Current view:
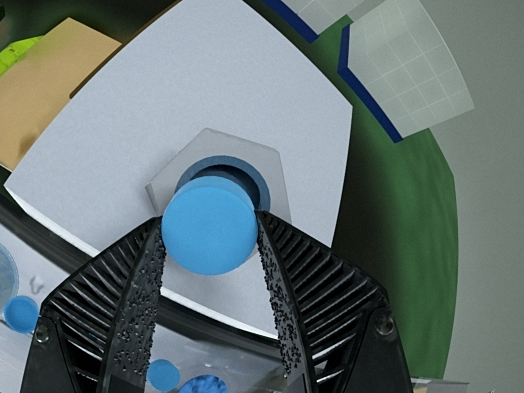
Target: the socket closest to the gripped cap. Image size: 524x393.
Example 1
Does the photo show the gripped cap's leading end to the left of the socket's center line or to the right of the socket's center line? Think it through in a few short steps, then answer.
Leading end at (211, 219), socket at (221, 204)
Gap along the axis ≈ 28.9 mm
Pushed straight in, it lands at (216, 197)
Its miss has a component of 6.3 px to the left
Scale that way ≈ 2.08 px/mm
Offset = 6.3 / 2.08 = 3.0 mm
=> left

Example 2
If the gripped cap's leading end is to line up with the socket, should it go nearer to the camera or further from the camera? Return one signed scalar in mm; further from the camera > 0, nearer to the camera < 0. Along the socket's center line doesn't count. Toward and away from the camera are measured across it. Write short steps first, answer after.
Leading end at (211, 219), socket at (221, 204)
Gap along the axis ≈ 28.9 mm
Pushed straight in, it lands at (216, 197)
Its miss has a component of 5.1 px nearer to the camera
Scale that way ≈ 1.98 px/mm
Offset = 5.1 / 1.98 = 2.6 mm
=> 2.6
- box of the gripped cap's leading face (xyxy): [168, 176, 255, 259]
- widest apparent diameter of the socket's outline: 80 px
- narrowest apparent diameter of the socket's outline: 75 px
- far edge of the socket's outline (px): (214, 239)
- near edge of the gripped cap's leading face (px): (219, 176)
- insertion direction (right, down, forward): [0.06, -0.23, 0.97]
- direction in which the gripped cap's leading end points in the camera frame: [0.03, -0.16, 0.99]
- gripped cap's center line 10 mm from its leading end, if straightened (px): (208, 230)
